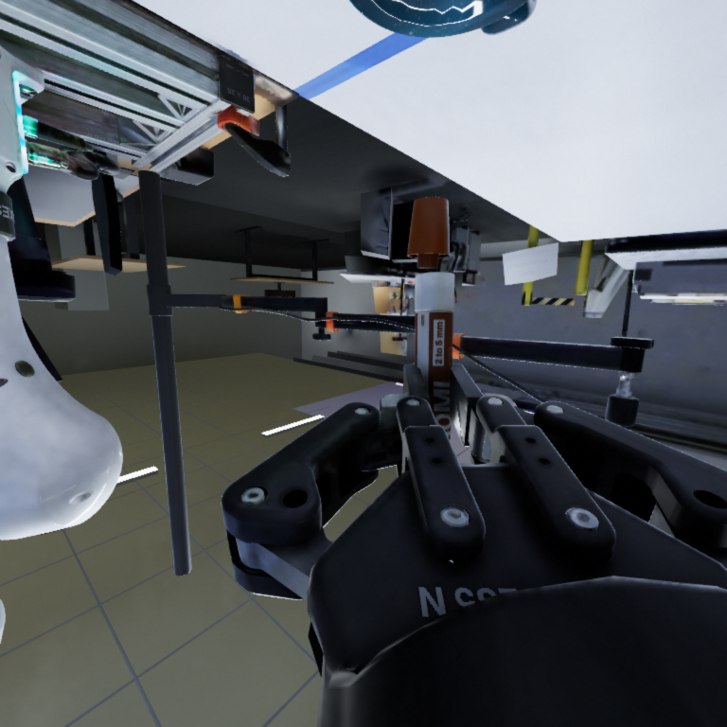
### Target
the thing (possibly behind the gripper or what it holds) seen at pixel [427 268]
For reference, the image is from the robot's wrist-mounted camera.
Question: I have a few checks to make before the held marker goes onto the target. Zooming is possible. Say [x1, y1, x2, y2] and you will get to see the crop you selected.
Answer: [380, 250, 480, 350]
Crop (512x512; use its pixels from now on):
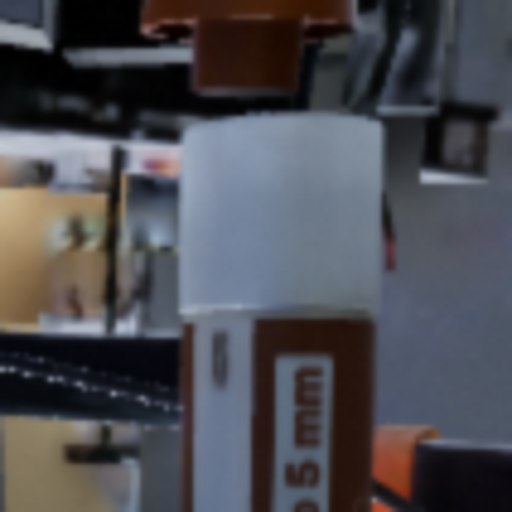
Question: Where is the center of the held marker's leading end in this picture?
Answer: x=281, y=128
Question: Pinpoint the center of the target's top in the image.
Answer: x=244, y=92
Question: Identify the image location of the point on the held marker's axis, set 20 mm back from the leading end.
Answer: x=277, y=351
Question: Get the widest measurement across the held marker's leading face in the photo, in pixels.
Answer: 201
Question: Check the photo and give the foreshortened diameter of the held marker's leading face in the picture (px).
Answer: 31
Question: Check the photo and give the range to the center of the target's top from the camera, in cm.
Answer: 16.7 cm
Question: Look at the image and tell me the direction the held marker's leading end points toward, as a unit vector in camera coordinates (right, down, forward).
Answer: [0.00, -1.00, -0.09]
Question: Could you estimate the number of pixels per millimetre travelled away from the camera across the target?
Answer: 1.0
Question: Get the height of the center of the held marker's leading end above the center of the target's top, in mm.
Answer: 3
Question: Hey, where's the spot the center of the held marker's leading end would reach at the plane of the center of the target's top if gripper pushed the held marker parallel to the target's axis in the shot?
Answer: x=283, y=97
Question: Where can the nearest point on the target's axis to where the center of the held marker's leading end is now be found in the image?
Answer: x=243, y=124
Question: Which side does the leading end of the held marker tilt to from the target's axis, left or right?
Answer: Left
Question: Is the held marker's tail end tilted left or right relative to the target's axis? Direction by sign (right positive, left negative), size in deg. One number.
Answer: +2
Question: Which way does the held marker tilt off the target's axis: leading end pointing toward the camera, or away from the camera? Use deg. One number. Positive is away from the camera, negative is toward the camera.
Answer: +5
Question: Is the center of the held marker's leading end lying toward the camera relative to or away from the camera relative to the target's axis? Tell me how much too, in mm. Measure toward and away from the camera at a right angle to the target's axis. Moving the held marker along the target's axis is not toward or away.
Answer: Can't tell exactly from this view: probably between 8 mm toward and 12 mm away. I'd look again from closer, or from another side.
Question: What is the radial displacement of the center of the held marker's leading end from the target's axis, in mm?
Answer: 6
